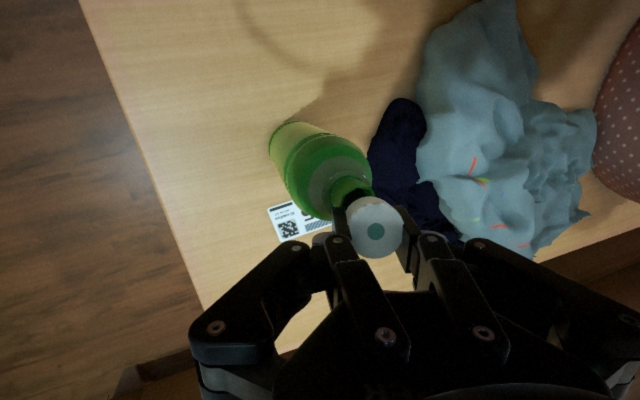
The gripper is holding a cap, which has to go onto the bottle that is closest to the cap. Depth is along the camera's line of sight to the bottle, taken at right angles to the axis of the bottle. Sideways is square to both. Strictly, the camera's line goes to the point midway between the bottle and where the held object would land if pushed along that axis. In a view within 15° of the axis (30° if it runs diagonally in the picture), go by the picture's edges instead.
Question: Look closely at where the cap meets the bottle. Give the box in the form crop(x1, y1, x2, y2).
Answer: crop(320, 180, 420, 280)
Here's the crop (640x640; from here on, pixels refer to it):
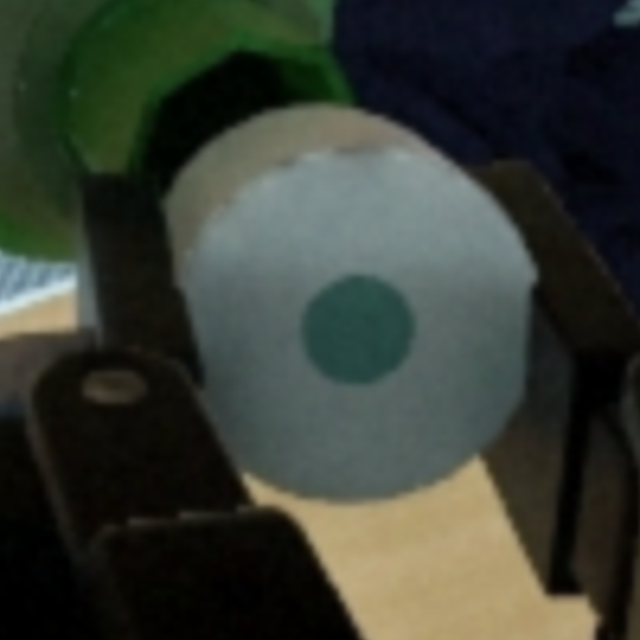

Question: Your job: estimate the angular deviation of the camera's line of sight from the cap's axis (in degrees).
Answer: 18 degrees

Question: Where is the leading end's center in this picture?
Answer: (311, 265)

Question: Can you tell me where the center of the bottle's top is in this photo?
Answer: (246, 159)

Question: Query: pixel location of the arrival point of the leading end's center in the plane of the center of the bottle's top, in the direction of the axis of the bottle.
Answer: (279, 236)

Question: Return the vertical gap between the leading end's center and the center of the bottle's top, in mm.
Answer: 7.1 mm

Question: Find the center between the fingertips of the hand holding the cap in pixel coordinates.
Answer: (298, 266)

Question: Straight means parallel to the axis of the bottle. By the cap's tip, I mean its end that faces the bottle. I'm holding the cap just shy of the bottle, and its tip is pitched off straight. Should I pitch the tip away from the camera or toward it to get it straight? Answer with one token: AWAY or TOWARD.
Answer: TOWARD

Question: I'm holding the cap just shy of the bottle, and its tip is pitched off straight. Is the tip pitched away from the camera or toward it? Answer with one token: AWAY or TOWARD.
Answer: AWAY

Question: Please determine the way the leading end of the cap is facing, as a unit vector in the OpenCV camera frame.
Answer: [-0.02, -0.18, 0.98]

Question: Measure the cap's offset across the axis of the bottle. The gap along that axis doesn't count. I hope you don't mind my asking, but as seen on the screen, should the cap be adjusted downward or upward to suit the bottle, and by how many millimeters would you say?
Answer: Upward, 3.2 mm

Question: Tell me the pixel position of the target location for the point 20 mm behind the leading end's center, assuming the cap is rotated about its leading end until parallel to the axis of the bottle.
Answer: (414, 363)

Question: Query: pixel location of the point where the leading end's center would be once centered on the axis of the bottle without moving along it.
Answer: (277, 186)

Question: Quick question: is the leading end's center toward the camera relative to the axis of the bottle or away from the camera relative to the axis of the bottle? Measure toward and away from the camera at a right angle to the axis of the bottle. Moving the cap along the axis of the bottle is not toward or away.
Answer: away

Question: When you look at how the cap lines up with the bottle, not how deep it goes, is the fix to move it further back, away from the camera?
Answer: No

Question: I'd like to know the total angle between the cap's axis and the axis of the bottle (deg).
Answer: 17 degrees
